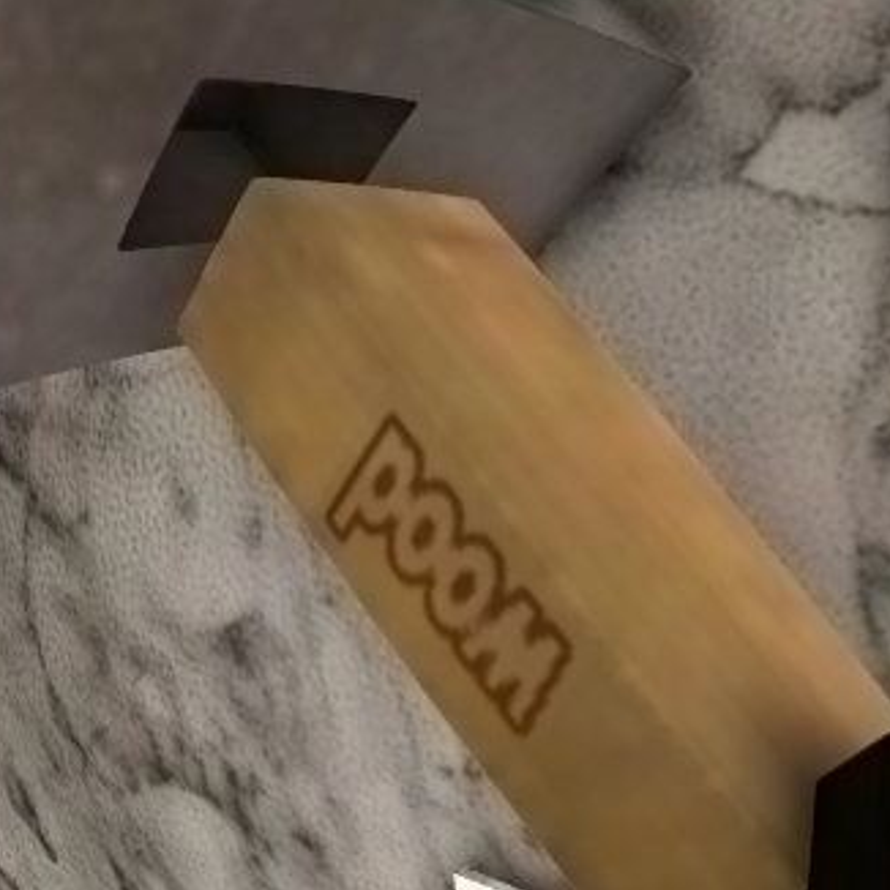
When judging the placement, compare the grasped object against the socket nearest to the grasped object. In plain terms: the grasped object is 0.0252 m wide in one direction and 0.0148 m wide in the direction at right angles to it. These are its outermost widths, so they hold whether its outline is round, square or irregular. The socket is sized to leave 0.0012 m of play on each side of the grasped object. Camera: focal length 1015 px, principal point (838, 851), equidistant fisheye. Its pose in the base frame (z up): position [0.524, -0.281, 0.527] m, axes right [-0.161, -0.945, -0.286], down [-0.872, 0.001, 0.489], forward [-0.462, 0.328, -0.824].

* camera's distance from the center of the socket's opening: 10.1 cm
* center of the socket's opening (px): (273, 166)

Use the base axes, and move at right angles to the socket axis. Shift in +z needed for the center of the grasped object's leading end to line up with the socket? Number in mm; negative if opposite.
-2.9

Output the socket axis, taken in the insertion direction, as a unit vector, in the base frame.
[0.83, 0.55, 0.00]

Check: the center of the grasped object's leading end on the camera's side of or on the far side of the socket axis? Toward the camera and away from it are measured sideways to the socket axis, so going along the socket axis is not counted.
camera's side

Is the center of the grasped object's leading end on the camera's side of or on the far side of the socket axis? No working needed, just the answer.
camera's side
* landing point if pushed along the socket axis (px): (250, 165)

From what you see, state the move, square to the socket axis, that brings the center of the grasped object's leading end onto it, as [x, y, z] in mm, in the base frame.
[0.0, 0.0, -2.9]

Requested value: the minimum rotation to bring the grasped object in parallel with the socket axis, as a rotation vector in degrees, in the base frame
[4, -5, 0]
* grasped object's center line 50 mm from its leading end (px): (692, 718)

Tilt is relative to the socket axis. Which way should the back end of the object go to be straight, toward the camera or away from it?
Away from the camera, by 5°.
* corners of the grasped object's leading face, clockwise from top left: (250, 173), (478, 196), (393, 317), (172, 330)

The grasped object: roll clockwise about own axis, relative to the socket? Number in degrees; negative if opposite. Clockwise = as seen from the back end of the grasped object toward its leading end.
-1
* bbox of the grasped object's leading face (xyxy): [172, 173, 478, 330]
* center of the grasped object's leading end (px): (331, 254)

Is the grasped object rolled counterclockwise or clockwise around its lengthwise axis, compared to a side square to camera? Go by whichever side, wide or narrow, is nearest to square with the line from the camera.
counterclockwise
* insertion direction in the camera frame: [-0.66, -0.73, -0.20]

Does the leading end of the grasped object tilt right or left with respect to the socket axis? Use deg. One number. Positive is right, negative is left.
+4
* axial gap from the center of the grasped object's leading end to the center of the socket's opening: 13.8 mm
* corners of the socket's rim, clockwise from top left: (200, 77), (419, 101), (330, 235), (114, 252)
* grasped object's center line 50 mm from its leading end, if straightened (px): (727, 691)
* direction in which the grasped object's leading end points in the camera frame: [-0.61, -0.78, -0.11]
